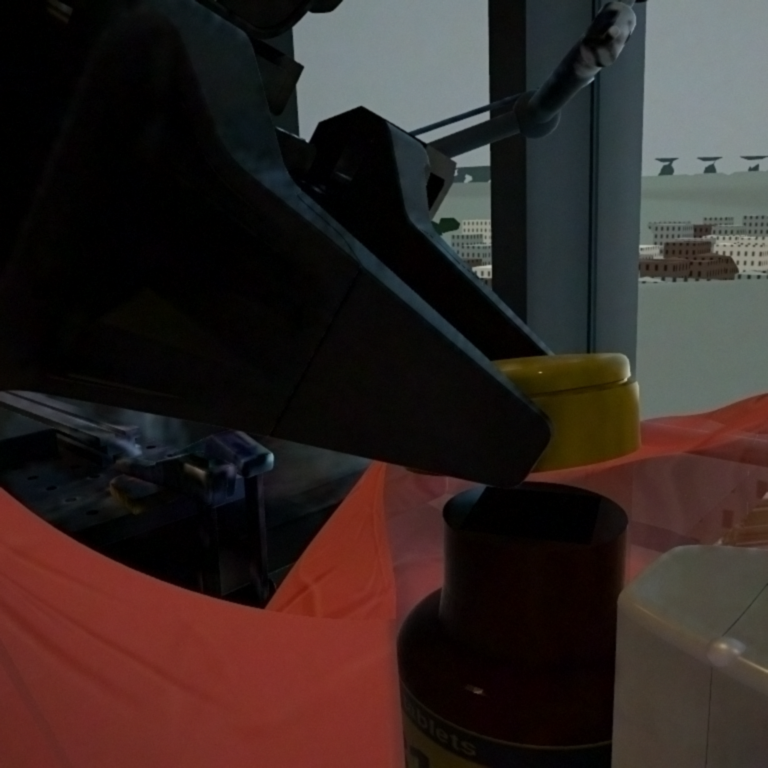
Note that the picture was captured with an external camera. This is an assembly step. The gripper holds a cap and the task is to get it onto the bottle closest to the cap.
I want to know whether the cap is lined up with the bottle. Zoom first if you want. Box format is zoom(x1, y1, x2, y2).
zoom(330, 300, 670, 640)
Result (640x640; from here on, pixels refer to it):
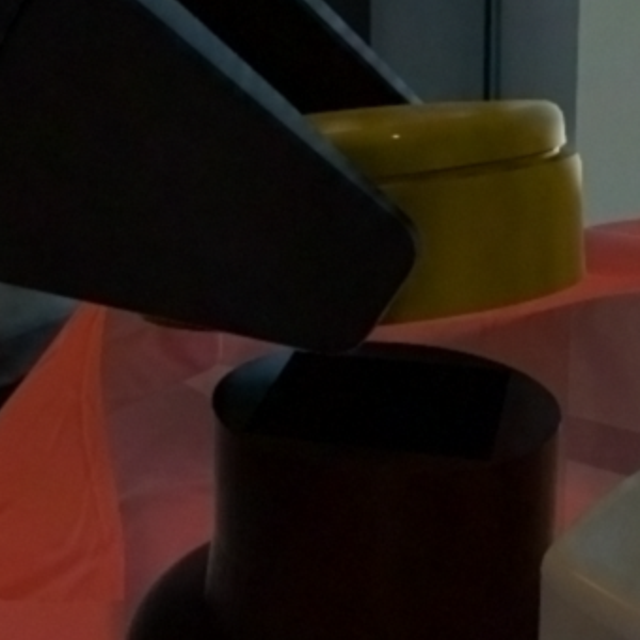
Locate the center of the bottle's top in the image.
x=382, y=399
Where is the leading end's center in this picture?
x=355, y=288
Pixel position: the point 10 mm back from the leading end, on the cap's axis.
x=343, y=178
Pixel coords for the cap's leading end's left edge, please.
x=140, y=306
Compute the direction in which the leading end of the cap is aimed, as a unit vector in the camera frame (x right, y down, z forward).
[0.12, 0.99, 0.04]
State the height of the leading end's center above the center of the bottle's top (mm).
10.5
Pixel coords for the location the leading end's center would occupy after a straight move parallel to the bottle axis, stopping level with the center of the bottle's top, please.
x=354, y=397
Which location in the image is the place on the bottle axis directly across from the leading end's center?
x=383, y=289
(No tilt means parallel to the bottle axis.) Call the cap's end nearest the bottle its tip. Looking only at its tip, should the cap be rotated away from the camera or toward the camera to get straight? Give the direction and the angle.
Away from the camera, 9°
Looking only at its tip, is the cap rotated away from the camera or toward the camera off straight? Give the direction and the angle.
Toward the camera, 9°
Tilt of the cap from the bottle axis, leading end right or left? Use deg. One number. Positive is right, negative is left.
+7
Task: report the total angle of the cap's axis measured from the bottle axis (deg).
11
